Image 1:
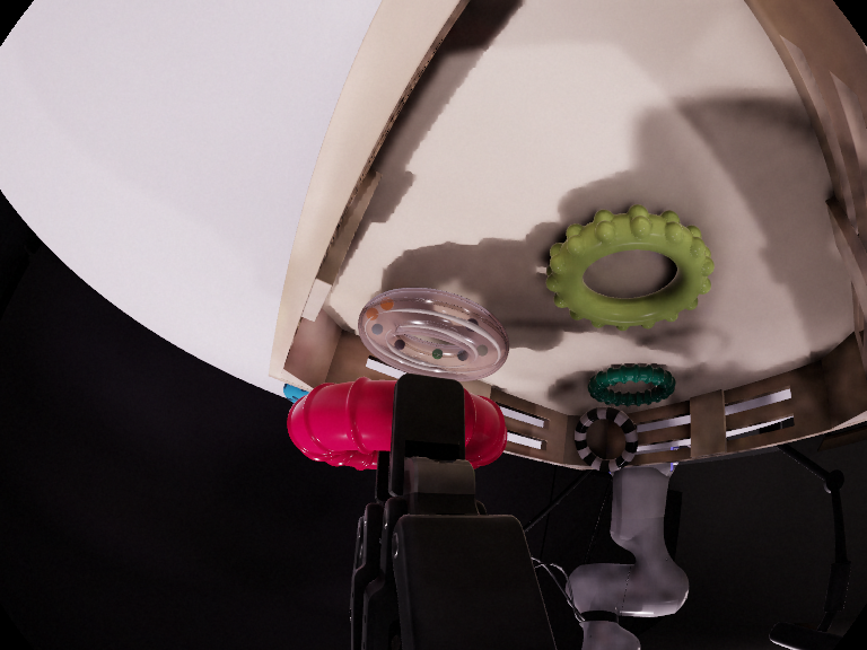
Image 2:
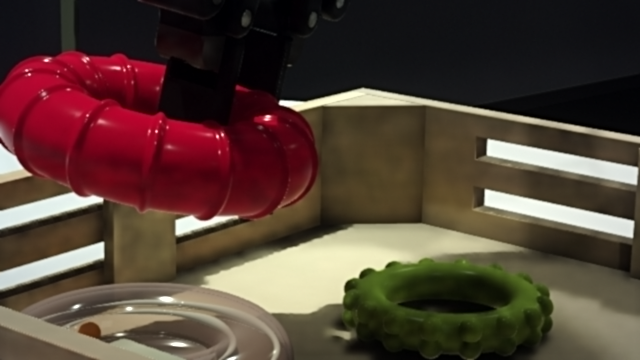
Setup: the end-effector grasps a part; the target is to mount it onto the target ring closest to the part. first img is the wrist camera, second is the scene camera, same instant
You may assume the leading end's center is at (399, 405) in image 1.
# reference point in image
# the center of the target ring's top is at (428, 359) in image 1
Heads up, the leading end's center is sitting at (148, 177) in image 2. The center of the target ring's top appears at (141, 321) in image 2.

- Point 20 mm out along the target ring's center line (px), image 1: (420, 393)
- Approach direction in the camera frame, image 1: [0.21, -0.87, 0.45]
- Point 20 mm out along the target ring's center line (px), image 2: (140, 252)
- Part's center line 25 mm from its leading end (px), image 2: (165, 94)
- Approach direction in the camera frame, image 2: [-0.02, 0.97, 0.26]
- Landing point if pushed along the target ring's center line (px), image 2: (149, 290)
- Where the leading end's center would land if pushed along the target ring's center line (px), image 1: (416, 337)
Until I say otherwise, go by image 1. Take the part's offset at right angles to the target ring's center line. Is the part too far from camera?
No
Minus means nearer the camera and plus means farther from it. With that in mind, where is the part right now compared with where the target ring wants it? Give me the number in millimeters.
-24.7 mm
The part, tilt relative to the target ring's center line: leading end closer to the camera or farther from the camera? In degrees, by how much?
Farther, 3.6 degrees
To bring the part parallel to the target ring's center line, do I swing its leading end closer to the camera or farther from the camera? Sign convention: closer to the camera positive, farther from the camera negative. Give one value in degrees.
3.6
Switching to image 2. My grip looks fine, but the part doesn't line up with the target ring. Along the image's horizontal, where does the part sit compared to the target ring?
To the right of it.
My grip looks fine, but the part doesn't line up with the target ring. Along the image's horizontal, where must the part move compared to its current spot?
To the left of it.
